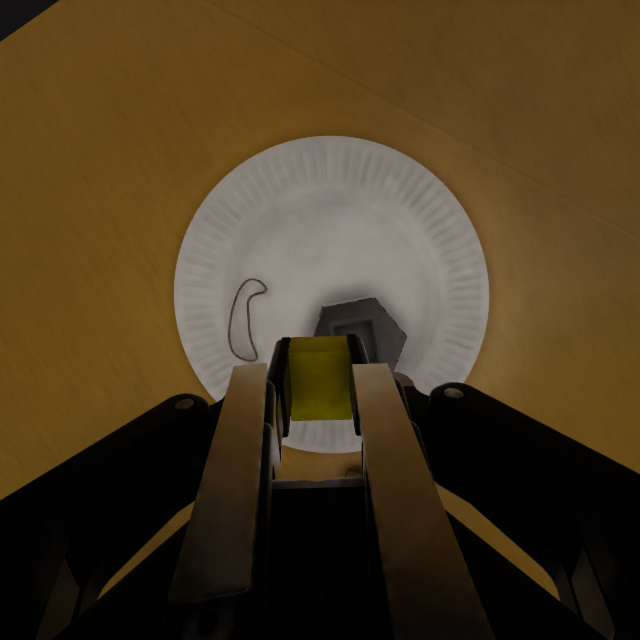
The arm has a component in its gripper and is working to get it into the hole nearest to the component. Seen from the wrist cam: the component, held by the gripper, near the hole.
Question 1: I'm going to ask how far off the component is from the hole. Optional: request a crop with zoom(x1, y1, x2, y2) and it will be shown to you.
zoom(240, 240, 440, 440)
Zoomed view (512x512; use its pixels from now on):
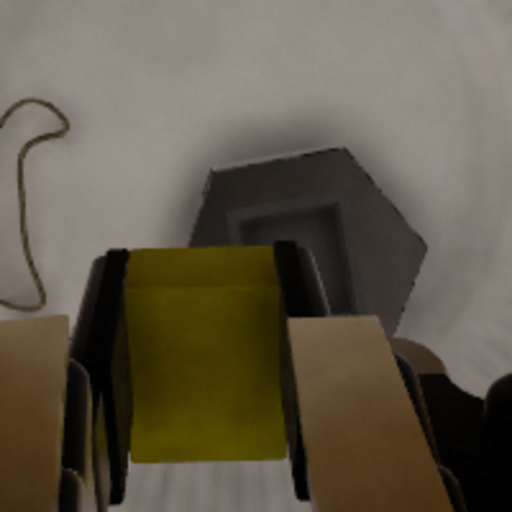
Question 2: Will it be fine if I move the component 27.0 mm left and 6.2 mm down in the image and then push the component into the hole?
Not yet. That move goes the wrong way. Swing the component's back end 12 degrees up in the image, pivoting on its leading end. Turn it 9 degrees counterclockwise, as seen from its back end. Move the component 27.0 mm right and 6.2 mm down in the image. Then guide it straight in.
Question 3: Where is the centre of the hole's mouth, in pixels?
(298,271)
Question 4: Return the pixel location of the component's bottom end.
(205,328)
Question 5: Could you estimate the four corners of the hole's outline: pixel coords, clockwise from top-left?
(237,220), (338,201), (358,321), (259,339)
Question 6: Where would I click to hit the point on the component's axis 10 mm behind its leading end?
(205,356)
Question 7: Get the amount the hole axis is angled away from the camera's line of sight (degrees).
14
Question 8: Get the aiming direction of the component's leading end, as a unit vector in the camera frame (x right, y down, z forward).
[-0.01, -0.33, 0.94]
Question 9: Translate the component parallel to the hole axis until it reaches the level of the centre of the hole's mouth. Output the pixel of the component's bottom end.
(202,250)
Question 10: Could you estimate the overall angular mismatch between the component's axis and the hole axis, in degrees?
12
